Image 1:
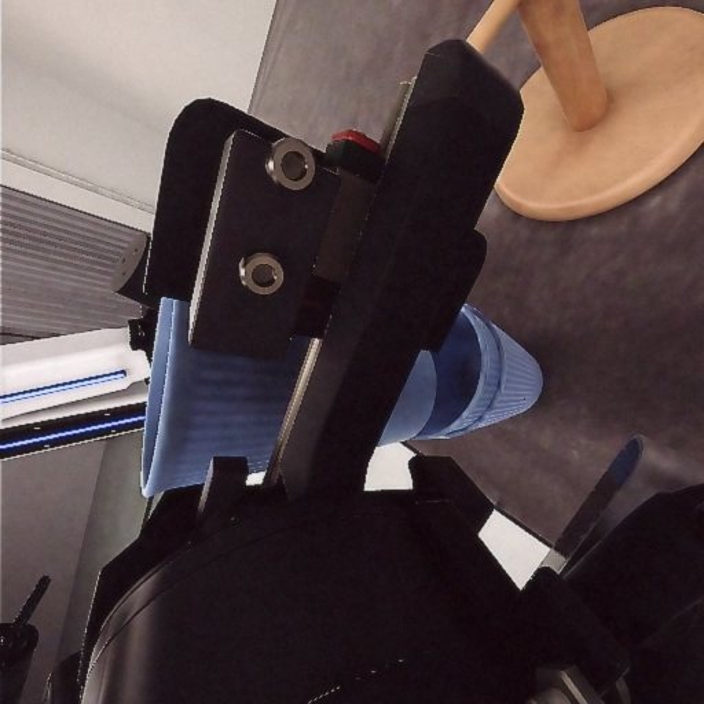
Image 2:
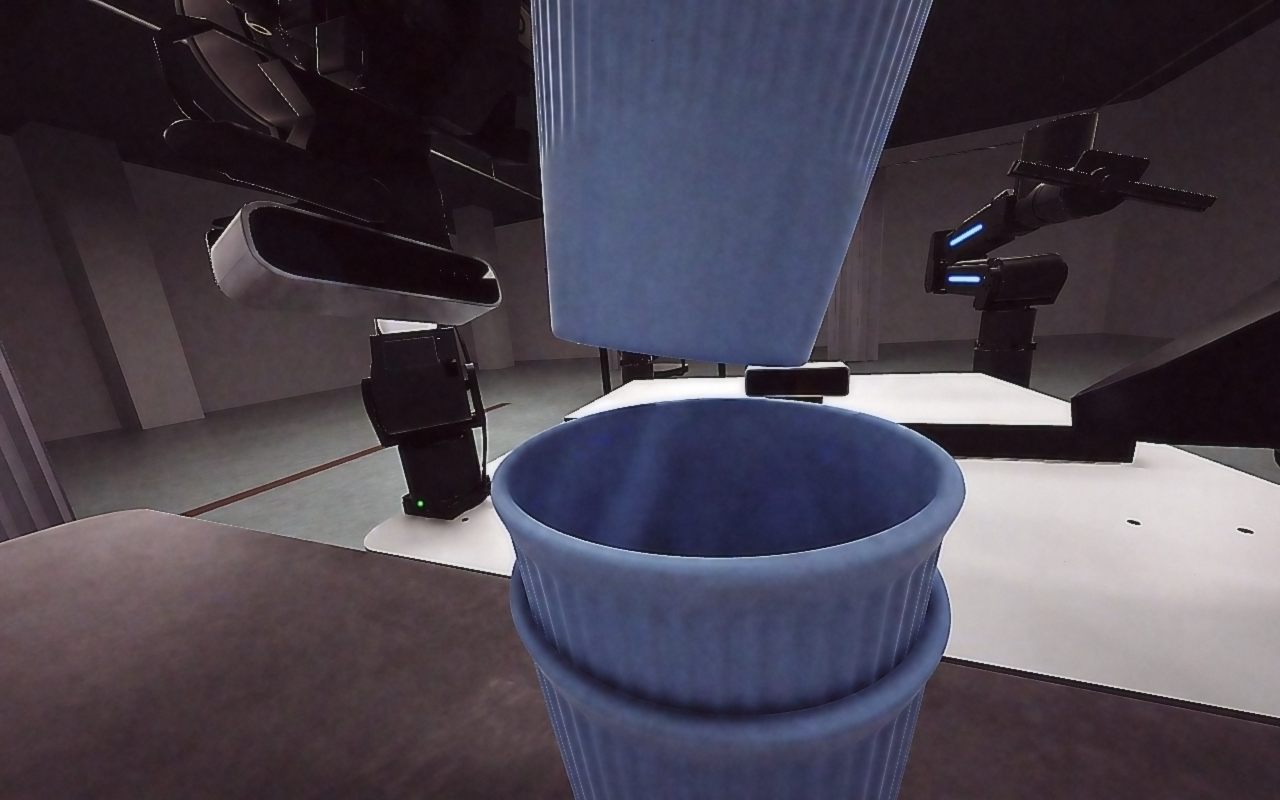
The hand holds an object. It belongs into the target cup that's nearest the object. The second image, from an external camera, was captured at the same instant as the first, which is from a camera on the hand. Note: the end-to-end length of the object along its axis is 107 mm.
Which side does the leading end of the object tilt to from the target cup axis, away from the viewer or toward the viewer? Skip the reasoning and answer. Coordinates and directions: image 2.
toward

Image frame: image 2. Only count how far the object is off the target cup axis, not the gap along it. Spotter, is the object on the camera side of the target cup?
No

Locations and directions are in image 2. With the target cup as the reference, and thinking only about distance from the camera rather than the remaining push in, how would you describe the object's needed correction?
Closer to the camera

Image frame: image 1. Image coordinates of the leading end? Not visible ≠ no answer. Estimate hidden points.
[396, 385]

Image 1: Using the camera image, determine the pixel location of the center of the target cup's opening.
[414, 363]

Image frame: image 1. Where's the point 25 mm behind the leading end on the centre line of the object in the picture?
[356, 382]

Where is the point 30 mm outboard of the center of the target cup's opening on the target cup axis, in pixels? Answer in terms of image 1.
[378, 357]

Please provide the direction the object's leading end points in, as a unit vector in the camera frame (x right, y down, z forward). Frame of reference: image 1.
[0.84, 0.11, 0.54]

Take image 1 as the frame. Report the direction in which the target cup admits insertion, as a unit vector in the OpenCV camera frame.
[0.71, 0.13, 0.69]

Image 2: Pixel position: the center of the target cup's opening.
[703, 440]

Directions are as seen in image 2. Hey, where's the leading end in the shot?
[676, 349]

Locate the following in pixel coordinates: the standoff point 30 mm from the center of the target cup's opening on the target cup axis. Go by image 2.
[695, 289]

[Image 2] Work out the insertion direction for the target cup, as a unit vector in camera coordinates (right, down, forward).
[0.08, 0.98, 0.21]

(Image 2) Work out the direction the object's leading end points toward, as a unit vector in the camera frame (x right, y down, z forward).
[-0.11, 0.97, 0.19]

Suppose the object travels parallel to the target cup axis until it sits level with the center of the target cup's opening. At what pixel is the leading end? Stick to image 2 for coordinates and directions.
[680, 425]

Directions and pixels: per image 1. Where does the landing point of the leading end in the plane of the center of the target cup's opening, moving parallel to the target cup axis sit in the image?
[417, 387]
